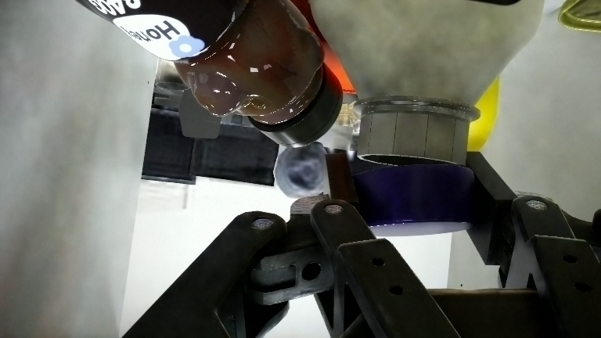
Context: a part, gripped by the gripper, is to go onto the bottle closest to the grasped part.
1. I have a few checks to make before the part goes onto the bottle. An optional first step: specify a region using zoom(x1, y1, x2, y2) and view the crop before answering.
zoom(330, 110, 520, 300)
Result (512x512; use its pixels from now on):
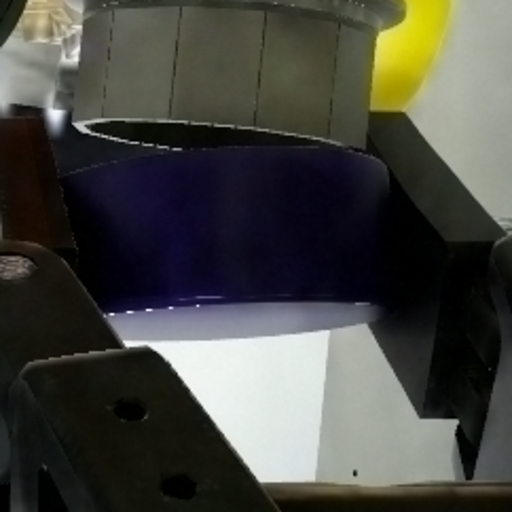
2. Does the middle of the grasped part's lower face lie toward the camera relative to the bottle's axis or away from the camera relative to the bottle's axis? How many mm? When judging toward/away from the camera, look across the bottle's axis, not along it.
Hard to tell from this view: probably between 5.0 mm toward and 7.0 mm away. A closer look or another angle would help.
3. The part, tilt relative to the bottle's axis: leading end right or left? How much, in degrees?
Left, 10 deg
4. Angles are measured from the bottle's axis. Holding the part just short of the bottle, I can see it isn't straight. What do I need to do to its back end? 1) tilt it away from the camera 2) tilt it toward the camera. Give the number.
1
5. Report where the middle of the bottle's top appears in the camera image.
(214, 141)
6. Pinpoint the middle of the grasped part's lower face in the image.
(207, 183)
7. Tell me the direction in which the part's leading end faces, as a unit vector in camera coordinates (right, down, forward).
[-0.02, -0.97, 0.24]
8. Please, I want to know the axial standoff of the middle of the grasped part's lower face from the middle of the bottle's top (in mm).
5.4 mm
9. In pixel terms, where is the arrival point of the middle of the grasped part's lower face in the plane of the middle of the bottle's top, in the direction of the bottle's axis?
(212, 138)
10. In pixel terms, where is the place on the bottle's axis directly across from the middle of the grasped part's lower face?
(210, 185)
